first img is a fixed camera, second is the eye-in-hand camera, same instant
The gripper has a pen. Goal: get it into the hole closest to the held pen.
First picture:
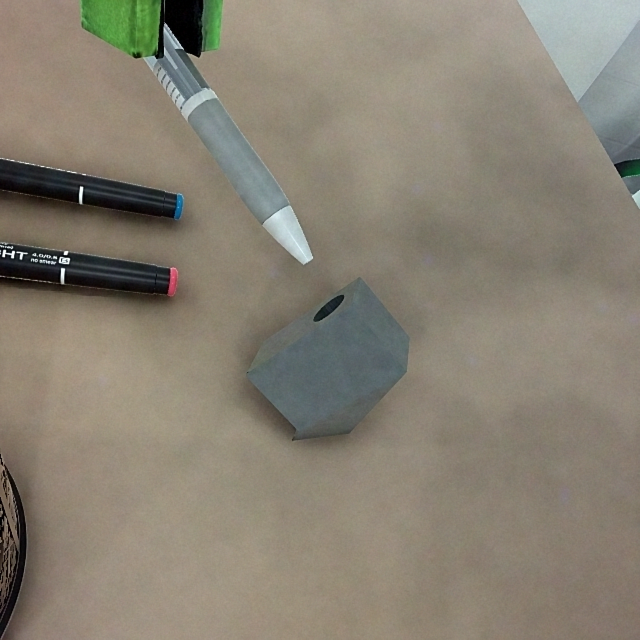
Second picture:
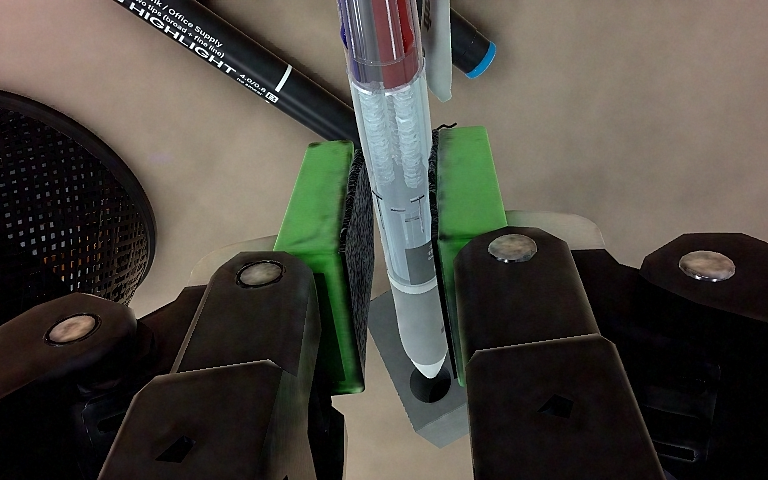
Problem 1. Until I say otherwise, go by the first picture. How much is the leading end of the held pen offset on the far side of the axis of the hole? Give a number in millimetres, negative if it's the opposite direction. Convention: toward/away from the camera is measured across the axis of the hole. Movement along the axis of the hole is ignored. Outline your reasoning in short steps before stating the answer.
The first picture: leading end at x=308, y=261, hole at x=328, y=308
The second picture: leading end at x=430, y=372, hole at x=430, y=381
Let g be the gap along the axis, d the offset away from the first picture's camera, and s the offset to the right in the first picture
s ≈ 4.1 mm
In the first picture it looks 13.5 mm out along the axis: 0.96 g + 0.26 d = 13.5
In the second picture it looks -1.8 mm across the axis (down is positive): -1.0 d - 0.07 s = -1.8
Solving: g = 13.7 mm, d = 1.5 mm
Answer: 1.5

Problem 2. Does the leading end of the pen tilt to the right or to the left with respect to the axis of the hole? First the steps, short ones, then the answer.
Leading end at x=308, y=261
50 mm back along its center line: x=204, y=112
If it were straight, that would be at x=183, y=113
The difference has a component of 17.7 px to the right
At about 3.78 px/mm, that's 17.7 / 3.78 = 4.7 mm
Its back end leans asin(4.7 / 50) = 5° that way, so its leading end points to the left
Answer: left

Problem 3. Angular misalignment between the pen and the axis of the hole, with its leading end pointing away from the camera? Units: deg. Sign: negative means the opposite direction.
-14
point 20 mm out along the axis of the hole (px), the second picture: x=406, y=360
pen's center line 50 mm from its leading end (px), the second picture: x=415, y=270
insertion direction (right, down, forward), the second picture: [0.33, 0.42, 0.85]
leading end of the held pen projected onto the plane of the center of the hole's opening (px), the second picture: x=445, y=386
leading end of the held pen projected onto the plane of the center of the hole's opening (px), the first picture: x=338, y=297
